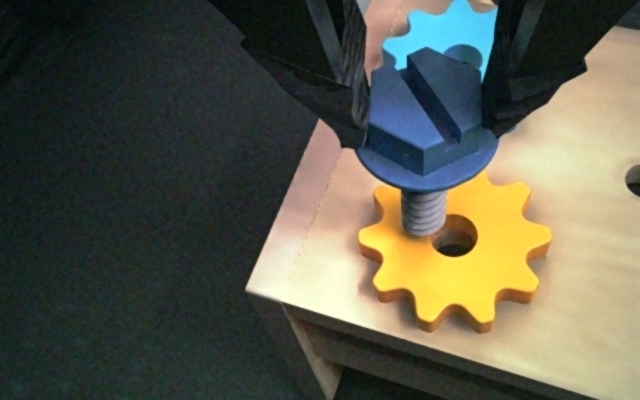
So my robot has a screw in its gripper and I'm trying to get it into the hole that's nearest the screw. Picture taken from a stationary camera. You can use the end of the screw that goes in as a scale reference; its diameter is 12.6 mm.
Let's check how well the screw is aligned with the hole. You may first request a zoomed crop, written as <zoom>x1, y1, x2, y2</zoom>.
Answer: <zoom>320, 90, 500, 270</zoom>
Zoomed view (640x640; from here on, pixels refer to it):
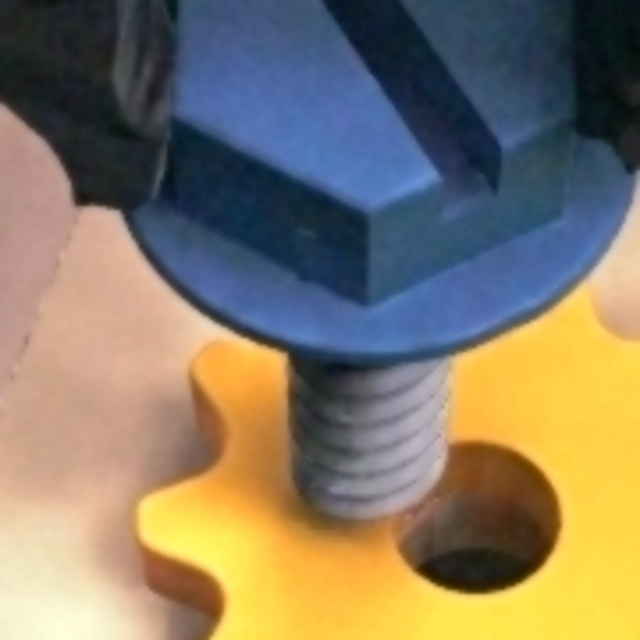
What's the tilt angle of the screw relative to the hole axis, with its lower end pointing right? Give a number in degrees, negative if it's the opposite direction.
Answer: -1
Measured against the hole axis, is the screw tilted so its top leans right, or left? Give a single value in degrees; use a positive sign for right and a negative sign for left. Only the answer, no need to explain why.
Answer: 1
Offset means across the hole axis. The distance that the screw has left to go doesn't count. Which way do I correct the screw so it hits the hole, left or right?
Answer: right
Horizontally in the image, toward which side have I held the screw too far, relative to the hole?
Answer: The left.
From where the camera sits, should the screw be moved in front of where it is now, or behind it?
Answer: in front
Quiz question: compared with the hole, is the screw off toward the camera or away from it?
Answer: Away from it
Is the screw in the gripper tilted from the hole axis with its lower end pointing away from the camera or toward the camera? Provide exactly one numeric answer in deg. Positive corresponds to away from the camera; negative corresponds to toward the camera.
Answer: 0
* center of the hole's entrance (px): (474, 516)
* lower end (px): (361, 467)
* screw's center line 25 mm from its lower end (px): (361, 309)
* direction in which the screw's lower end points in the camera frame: [0.12, 0.48, 0.87]
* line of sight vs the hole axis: 26 degrees
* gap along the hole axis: 1.8 mm
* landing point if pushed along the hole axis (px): (361, 478)
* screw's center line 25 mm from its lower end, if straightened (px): (357, 308)
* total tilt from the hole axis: 1 degree
